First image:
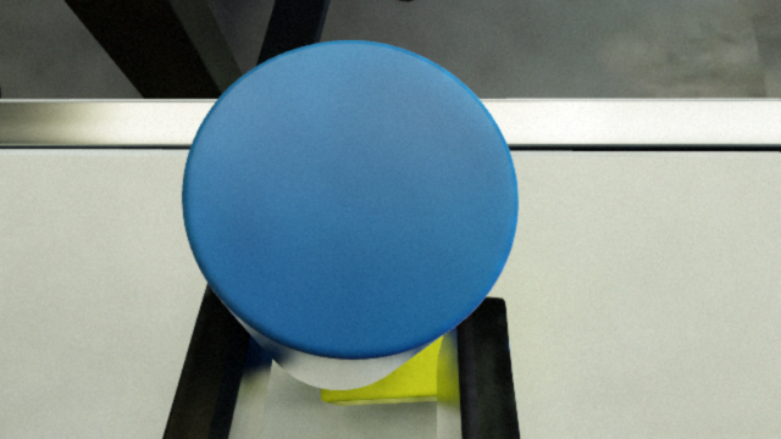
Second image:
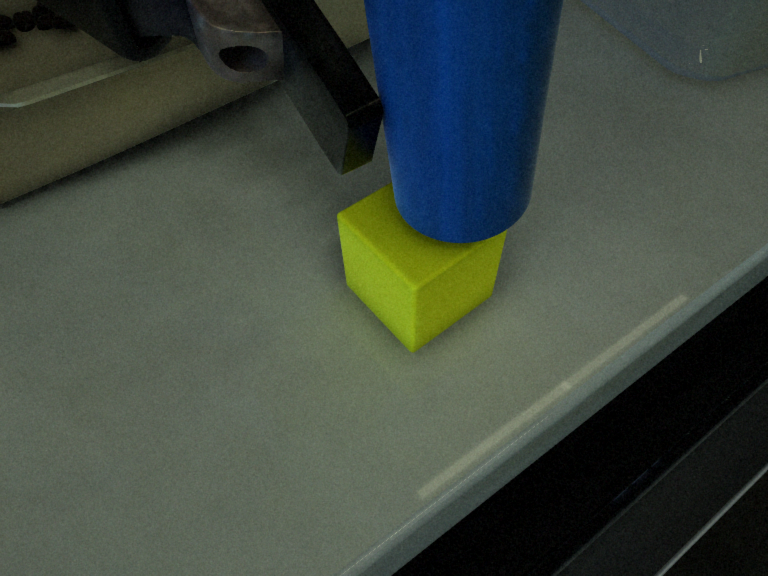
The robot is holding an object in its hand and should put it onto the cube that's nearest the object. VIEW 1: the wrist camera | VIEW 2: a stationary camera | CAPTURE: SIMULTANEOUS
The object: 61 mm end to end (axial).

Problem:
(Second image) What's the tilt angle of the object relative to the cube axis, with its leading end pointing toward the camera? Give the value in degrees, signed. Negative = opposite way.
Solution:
-4.0
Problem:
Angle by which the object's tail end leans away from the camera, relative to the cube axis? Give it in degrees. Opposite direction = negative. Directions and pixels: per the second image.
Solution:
-4.0
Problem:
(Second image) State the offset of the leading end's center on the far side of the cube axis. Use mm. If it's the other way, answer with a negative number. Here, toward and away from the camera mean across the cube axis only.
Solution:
+4.9
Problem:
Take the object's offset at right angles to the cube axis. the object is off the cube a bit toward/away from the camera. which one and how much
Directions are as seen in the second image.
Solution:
away, 4.9 mm
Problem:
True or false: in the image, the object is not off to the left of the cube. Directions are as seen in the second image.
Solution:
True
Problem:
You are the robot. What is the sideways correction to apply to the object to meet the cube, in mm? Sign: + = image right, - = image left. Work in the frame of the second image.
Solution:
-8.4 mm
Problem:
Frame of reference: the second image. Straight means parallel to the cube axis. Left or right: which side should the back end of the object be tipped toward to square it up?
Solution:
Right
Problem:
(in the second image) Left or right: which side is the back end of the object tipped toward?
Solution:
Left
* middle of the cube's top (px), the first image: [394, 319]
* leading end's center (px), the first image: [340, 302]
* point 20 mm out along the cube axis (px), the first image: [392, 298]
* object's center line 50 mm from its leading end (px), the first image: [355, 224]
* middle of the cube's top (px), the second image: [421, 218]
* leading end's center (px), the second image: [462, 189]
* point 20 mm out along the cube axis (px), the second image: [424, 147]
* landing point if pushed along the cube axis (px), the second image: [460, 205]
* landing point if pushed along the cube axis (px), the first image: [343, 307]
